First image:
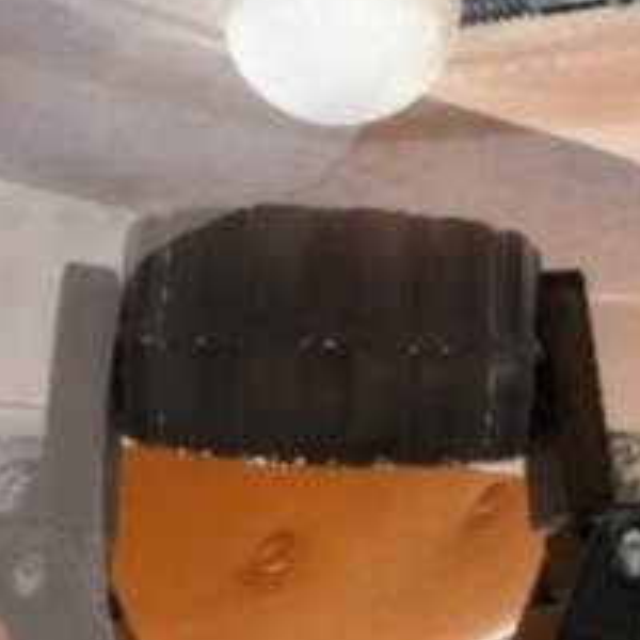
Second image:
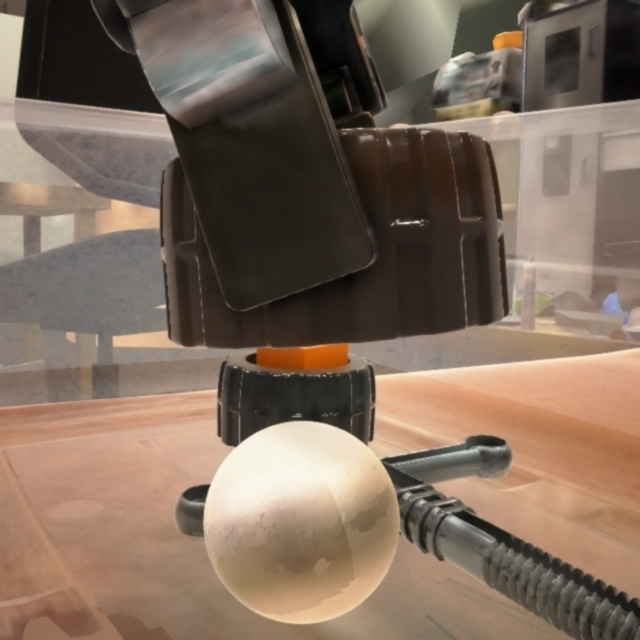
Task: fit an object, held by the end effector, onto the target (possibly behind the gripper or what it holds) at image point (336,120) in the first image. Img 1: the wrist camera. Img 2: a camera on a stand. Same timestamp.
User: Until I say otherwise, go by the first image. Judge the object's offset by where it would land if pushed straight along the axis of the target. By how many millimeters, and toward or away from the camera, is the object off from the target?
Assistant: 6.1 mm away from the camera.

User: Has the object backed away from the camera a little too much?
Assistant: Yes

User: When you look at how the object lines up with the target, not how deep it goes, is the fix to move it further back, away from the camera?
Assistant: No

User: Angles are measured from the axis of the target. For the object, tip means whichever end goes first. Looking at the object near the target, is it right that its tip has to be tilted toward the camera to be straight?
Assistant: Yes
